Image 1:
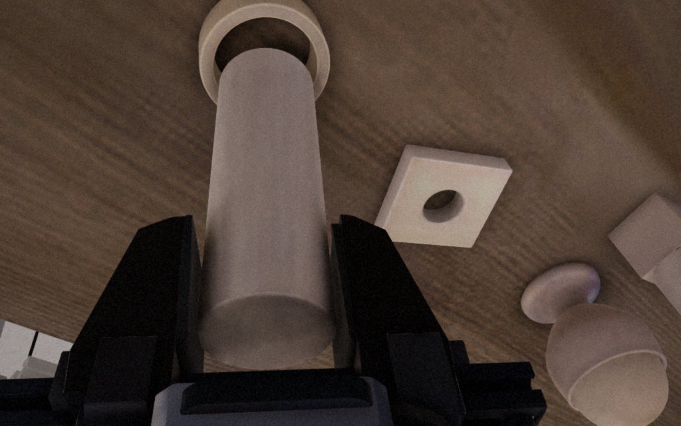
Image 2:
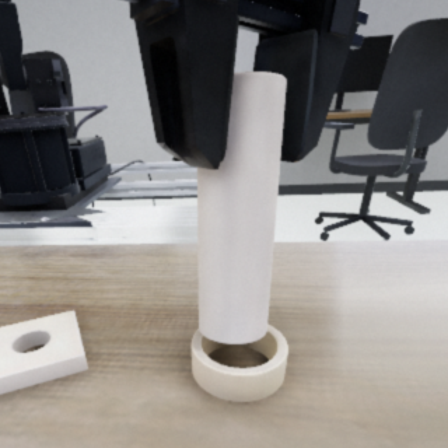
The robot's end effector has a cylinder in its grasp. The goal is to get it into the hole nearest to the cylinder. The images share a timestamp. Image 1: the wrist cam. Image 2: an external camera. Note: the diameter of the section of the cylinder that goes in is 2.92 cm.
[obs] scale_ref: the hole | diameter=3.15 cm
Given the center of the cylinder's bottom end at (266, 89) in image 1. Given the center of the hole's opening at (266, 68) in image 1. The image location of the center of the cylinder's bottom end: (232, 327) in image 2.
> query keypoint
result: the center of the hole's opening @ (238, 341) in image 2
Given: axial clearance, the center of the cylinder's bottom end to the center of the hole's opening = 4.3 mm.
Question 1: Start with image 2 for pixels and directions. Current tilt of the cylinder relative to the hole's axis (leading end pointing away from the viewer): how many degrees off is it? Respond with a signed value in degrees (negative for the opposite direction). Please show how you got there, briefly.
If it were straight, the cylinder would be seen about 55° from end-on
It's seen about 64° from end-on
Its back end leans 64 - 55 = 9° away from the viewer, so its leading end points toward the viewer
Answer: -9
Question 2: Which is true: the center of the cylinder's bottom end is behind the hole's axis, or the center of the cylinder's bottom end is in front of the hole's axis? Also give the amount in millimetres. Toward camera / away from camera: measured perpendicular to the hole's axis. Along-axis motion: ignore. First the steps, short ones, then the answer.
Image 2: leading end at (232, 327), hole at (238, 341)
Image 1: leading end at (266, 89), hole at (266, 68)
Let g be the gap along the axis, d the offset away from image 2's camera, and s the offset to the right in image 2
s ≈ -3.0 mm
In image 2 it looks 5.6 mm out along the axis: 0.8 g + 0.6 d + 0.01 s = 5.6
In image 1 it looks -1.3 mm across the axis (right is positive): -0.81 d - 0.58 s = -1.3
Solving: g = 4.2 mm, d = 3.8 mm
Answer: 3.8 mm behind
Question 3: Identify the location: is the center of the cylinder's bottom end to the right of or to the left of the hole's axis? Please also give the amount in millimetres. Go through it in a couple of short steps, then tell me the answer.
Leading end at (232, 327), hole at (238, 341)
Gap along the axis ≈ 4.3 mm
Pushed straight in, it lands at (232, 335)
Its miss has a component of 6.9 px to the left
Scale that way ≈ 2.33 px/mm
Offset = 6.9 / 2.33 = 3.0 mm
Answer: 3.0 mm left
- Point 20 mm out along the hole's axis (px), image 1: (273, 100)
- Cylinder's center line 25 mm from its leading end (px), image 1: (267, 139)
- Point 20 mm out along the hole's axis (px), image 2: (240, 301)
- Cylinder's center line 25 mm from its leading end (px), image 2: (234, 272)
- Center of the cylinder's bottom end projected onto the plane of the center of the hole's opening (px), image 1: (265, 82)
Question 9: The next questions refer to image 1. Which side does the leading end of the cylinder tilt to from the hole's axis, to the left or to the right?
Right
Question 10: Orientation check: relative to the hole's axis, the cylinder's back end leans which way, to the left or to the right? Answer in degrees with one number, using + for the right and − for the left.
-6
